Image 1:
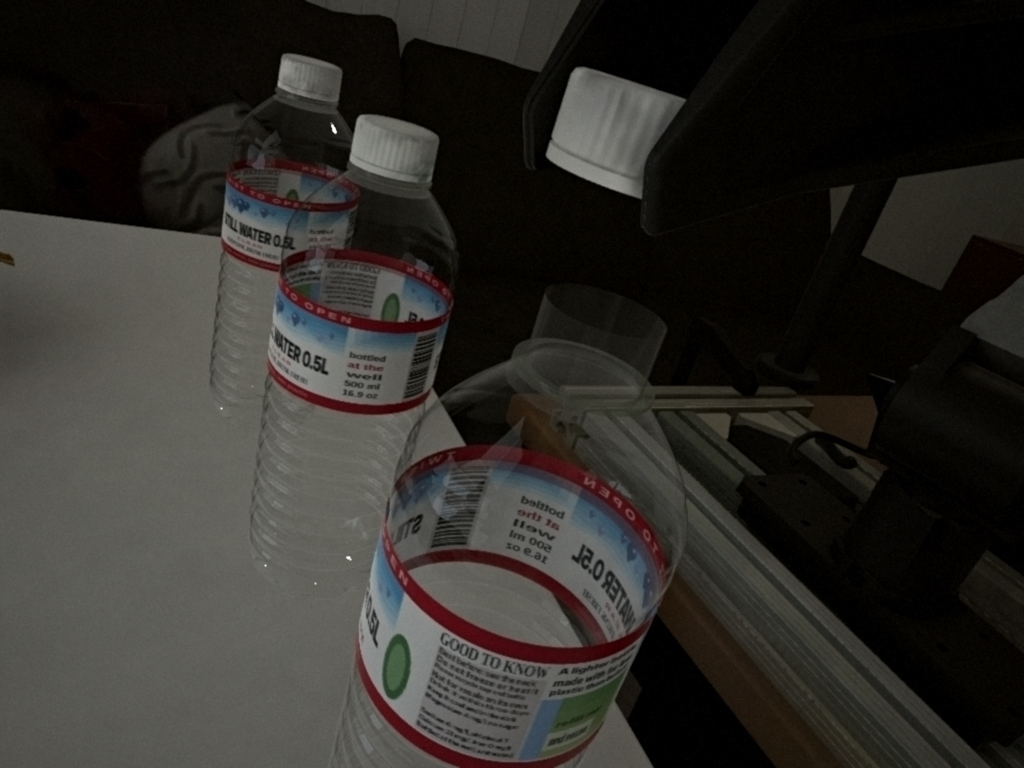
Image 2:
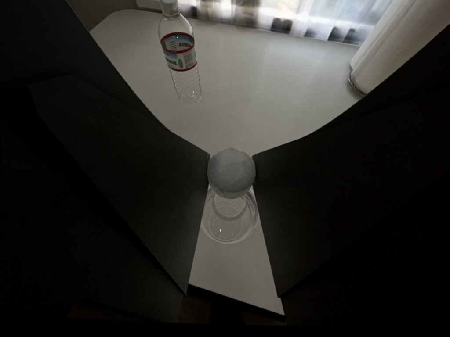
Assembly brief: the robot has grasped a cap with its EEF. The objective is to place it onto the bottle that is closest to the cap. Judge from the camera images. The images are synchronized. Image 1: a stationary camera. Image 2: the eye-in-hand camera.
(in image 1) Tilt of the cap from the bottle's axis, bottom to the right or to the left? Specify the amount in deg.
Left, 1°
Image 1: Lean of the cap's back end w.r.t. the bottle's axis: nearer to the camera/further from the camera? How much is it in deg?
0°
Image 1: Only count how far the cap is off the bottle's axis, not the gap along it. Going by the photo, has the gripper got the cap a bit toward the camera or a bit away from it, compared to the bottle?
A bit toward the camera, 7 mm.
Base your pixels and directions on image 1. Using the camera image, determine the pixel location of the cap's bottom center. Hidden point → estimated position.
(626, 180)
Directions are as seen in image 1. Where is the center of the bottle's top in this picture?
(584, 370)
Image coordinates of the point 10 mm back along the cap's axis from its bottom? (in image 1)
(647, 120)
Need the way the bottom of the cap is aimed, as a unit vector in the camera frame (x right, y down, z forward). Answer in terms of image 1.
[-0.28, 0.86, 0.43]
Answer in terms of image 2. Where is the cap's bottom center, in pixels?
(230, 177)
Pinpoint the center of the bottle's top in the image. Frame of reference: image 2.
(229, 202)
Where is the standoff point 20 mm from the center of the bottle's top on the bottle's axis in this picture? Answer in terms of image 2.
(230, 196)
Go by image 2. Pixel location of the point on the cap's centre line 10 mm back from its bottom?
(231, 171)
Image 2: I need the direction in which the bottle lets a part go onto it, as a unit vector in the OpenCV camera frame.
[-0.02, 0.41, 0.91]
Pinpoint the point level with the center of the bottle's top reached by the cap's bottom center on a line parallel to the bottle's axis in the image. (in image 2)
(228, 193)
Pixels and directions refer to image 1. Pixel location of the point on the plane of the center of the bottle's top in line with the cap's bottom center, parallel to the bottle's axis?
(559, 376)
